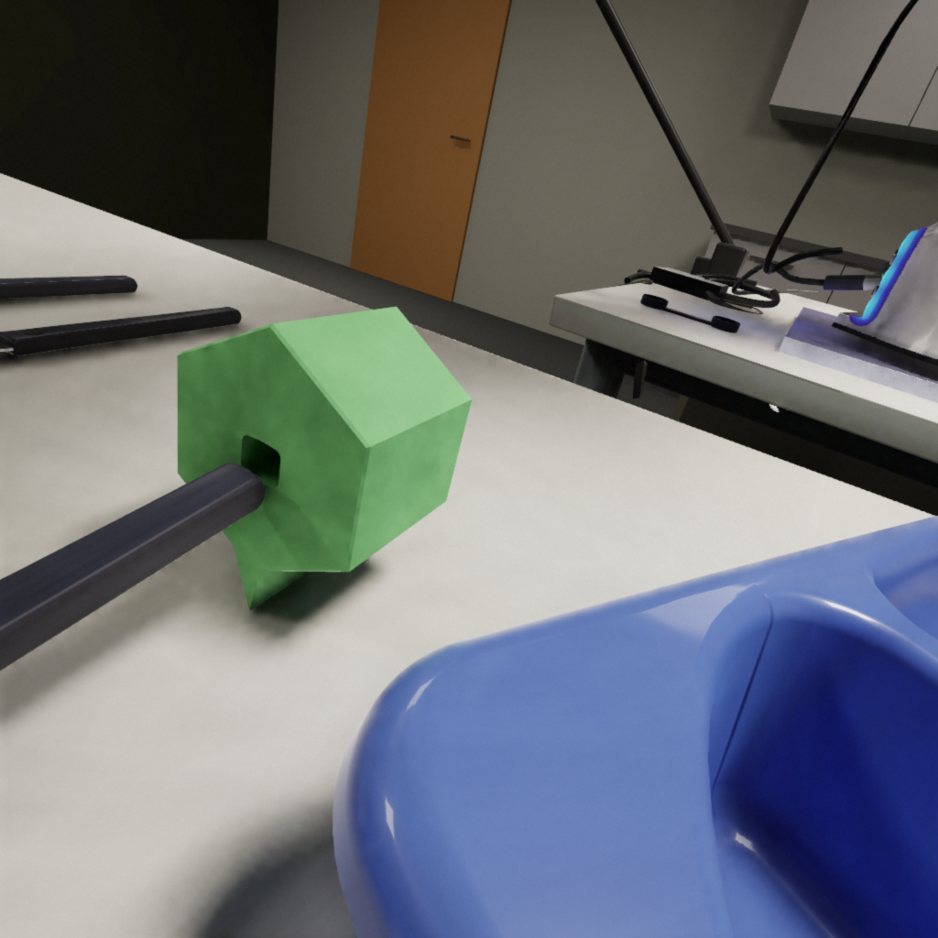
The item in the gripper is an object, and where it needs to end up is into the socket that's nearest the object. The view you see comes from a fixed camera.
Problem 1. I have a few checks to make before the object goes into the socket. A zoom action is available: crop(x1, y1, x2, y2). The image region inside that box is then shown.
crop(120, 390, 370, 640)
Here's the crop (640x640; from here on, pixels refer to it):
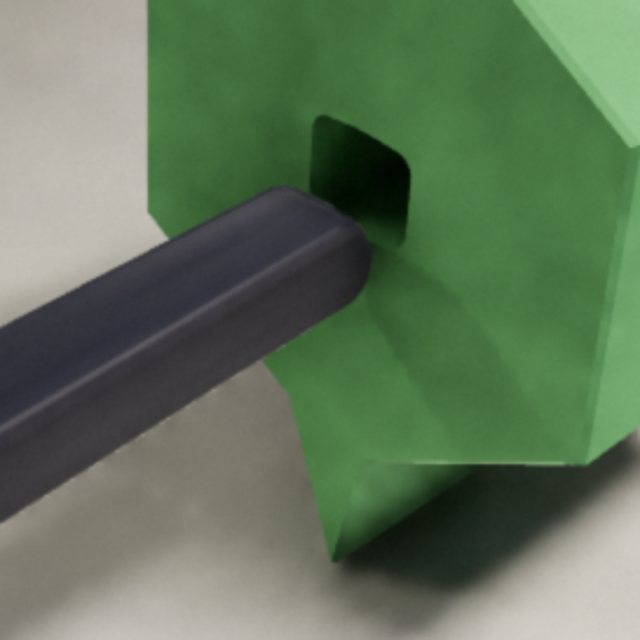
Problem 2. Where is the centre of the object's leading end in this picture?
[337, 230]
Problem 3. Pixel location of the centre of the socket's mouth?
[358, 183]
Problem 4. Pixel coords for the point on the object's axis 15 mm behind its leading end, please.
[170, 326]
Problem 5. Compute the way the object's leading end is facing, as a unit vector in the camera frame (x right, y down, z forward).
[0.49, -0.43, 0.76]
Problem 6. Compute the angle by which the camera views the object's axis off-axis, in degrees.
58
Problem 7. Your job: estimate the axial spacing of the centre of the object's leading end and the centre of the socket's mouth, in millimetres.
1.9
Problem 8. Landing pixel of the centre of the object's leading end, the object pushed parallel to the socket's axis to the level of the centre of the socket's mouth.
[356, 222]
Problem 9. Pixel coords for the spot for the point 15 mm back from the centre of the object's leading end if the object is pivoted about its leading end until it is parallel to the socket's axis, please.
[167, 302]
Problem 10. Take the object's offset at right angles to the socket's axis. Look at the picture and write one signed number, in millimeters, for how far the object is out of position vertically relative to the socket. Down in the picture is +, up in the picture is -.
+2.7 mm
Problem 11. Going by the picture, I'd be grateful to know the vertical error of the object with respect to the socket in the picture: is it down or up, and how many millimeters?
Down, 2.7 mm
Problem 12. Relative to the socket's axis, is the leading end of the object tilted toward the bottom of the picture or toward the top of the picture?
Up
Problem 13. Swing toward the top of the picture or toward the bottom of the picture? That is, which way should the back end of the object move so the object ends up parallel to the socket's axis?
Up
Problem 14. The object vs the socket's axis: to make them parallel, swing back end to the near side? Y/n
Yes
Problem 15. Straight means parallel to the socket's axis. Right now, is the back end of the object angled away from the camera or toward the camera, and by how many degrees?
Away from the camera, 5 degrees
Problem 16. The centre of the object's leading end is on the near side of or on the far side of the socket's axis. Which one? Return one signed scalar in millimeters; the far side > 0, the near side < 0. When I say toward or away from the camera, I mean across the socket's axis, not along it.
2.2
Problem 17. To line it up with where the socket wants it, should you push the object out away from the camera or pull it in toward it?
Pull in
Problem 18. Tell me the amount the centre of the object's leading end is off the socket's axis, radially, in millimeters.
3.4
